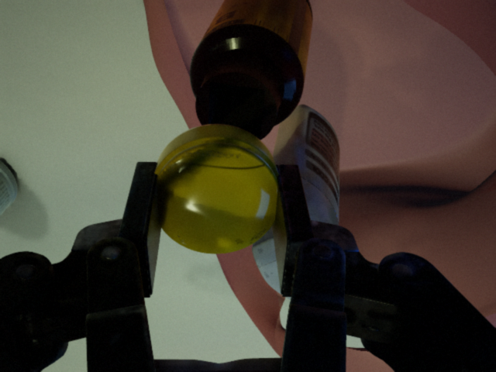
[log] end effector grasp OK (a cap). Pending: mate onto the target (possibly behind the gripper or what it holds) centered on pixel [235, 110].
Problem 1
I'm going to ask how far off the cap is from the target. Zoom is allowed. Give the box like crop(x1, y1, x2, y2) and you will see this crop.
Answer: crop(120, 20, 350, 250)
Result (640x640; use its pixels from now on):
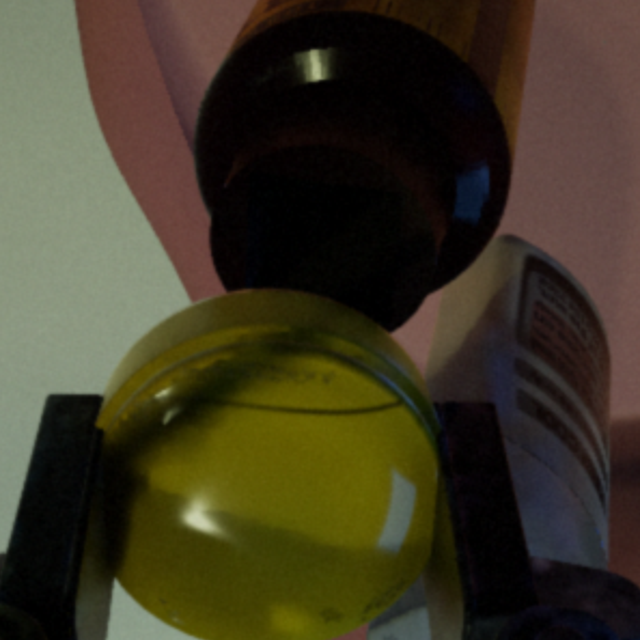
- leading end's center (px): [267, 445]
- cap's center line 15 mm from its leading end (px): [269, 513]
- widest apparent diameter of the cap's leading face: 341 px
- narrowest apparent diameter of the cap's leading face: 295 px
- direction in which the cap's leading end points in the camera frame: [-0.07, -0.51, 0.86]
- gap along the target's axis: 40 mm
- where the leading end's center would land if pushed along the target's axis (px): [323, 276]
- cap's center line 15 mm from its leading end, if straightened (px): [240, 526]
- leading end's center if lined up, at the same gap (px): [264, 418]

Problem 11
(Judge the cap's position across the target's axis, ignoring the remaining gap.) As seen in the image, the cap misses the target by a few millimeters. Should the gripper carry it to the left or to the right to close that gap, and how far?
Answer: To the left, 1 mm

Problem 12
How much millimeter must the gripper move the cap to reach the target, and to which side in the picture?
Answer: 1 mm to the left

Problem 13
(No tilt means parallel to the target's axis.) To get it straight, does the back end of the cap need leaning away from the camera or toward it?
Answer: Away from the camera

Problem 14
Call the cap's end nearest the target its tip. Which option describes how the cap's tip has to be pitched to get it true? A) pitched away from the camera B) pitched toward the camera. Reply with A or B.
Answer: B

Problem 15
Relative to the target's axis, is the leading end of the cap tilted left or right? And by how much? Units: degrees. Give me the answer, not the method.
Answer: left, 10 degrees

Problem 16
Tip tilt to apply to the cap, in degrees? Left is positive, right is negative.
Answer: -10°

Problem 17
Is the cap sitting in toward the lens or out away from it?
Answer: out

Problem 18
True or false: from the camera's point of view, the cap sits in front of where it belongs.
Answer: False
